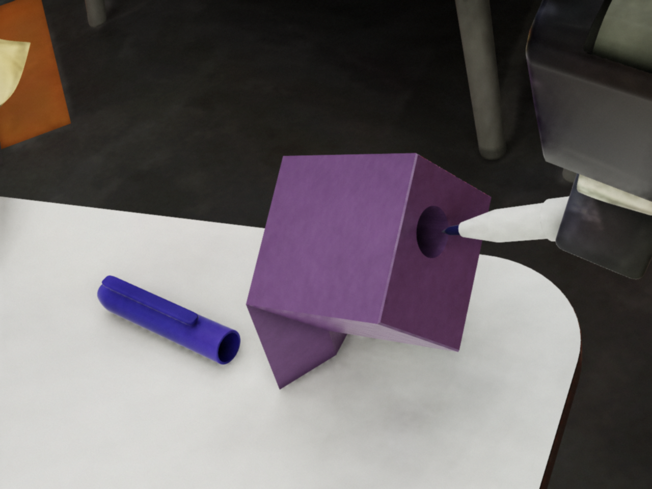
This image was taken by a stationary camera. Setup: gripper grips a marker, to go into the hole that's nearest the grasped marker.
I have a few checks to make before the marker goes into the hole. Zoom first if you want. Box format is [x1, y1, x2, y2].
[380, 140, 560, 320]
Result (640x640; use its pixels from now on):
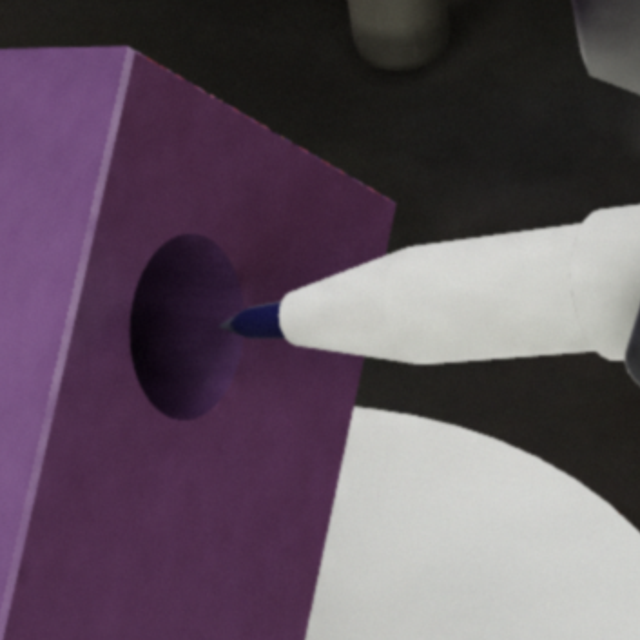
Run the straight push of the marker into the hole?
Not yet. Swing the marker's rear end 8° toward the bottom of the picture, pivoting on its leading end. Then guide it straight in.
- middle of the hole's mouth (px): (188, 327)
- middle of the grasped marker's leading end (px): (217, 326)
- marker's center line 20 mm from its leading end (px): (440, 302)
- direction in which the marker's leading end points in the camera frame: [-0.73, 0.08, 0.68]
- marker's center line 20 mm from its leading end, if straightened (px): (437, 338)
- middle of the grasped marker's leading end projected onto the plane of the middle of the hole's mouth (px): (186, 325)
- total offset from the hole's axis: 0.3 mm
